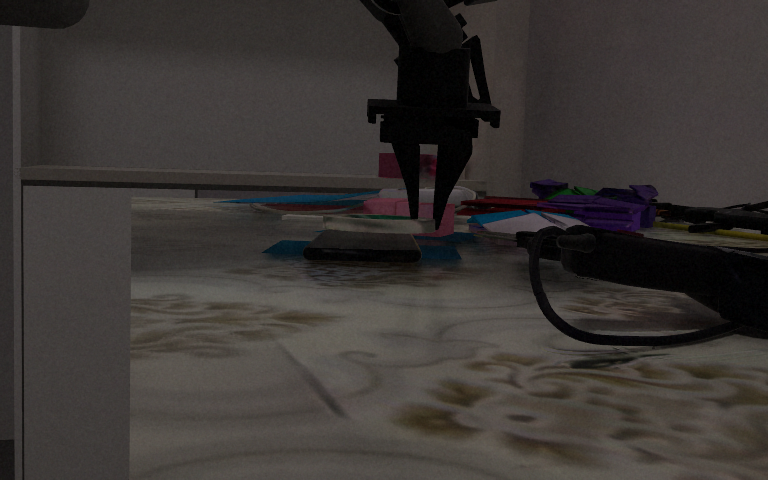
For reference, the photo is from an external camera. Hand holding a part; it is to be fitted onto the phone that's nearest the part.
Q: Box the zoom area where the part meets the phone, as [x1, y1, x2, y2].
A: [290, 100, 560, 370]
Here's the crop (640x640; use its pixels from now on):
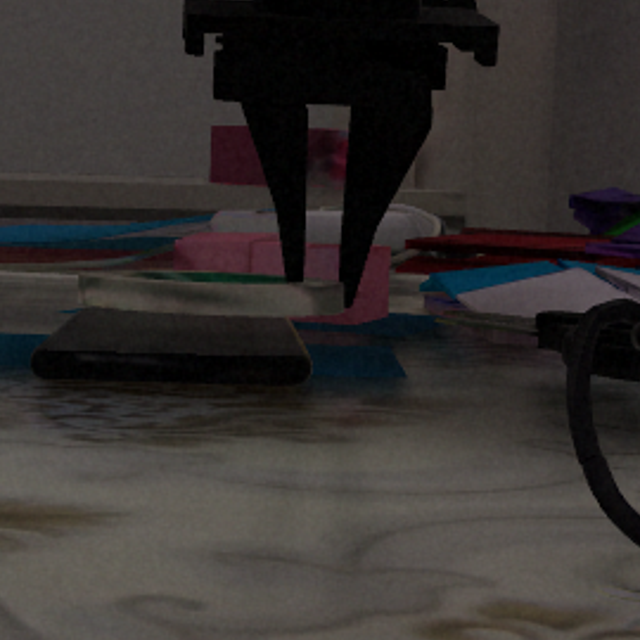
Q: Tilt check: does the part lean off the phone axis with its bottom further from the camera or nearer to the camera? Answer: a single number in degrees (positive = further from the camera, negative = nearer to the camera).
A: -1
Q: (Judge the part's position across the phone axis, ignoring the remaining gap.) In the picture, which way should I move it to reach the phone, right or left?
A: left
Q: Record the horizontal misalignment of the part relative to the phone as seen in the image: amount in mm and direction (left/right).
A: 11 mm right
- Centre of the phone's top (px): (177, 327)
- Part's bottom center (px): (210, 305)
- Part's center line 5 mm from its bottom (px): (211, 291)
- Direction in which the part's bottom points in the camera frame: [-0.04, 1.00, 0.08]
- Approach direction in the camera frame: [-0.04, 1.00, 0.09]
